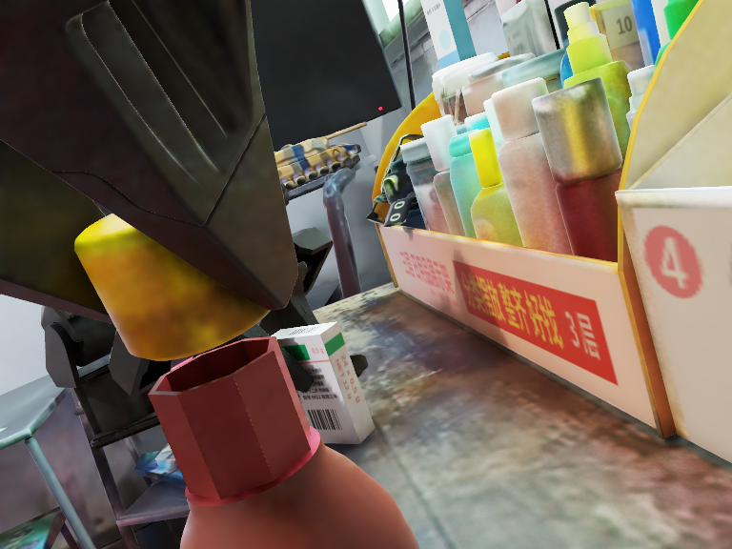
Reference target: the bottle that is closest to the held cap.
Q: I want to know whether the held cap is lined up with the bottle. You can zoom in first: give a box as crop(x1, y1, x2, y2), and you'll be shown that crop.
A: crop(110, 210, 360, 460)
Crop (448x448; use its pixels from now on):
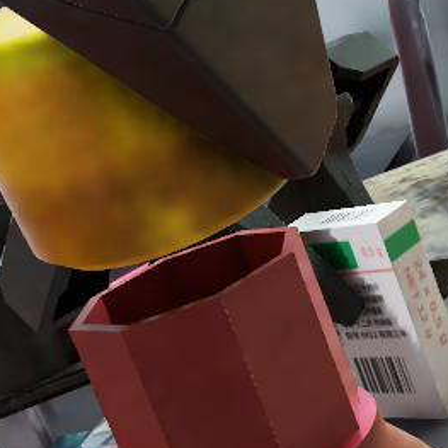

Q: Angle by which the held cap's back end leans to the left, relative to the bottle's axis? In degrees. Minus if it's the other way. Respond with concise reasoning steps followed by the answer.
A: Lower end at (179, 197)
10 mm back along its center line: (145, 123)
If it were straight, that would be at (148, 119)
The difference has a component of 4.8 px to the left
At about 8.93 px/mm, that's 4.8 / 8.93 = 0.5 mm
Its back end leans asin(0.5 / 10) = 3° that way, so its lower end points to the right
Final answer: 3

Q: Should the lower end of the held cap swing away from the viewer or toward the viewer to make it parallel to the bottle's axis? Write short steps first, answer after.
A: If it were straight, the held cap would be seen about 80° from end-on
It's seen about 70° from end-on
Its back end leans 80 - 70 = 10° toward the viewer, so its lower end points away from the viewer
Final answer: toward

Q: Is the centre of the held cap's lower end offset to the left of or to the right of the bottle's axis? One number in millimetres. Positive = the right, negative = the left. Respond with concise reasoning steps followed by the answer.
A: Lower end at (179, 197), bottle at (187, 275)
Gap along the axis ≈ 9.0 mm
Pushed straight on, it lands at (206, 266)
Its miss has a component of 21.1 px to the right
Scale that way ≈ 8.69 px/mm
Offset = 21.1 / 8.69 = 2.4 mm
Final answer: 2.4

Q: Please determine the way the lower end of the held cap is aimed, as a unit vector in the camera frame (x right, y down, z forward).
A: [0.30, 0.88, 0.36]
